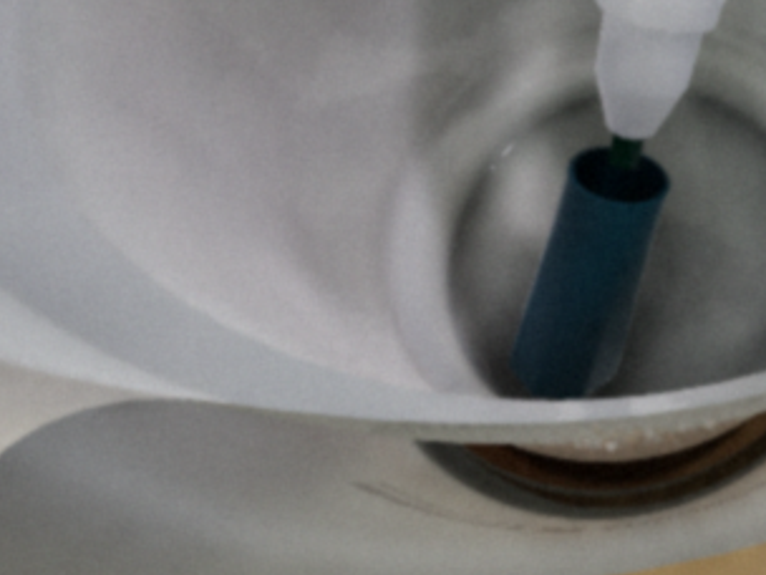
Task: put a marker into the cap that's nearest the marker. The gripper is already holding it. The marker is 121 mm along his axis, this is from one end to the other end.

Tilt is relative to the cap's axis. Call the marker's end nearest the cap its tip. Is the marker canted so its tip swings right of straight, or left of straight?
Right

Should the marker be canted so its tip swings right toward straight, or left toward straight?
Left
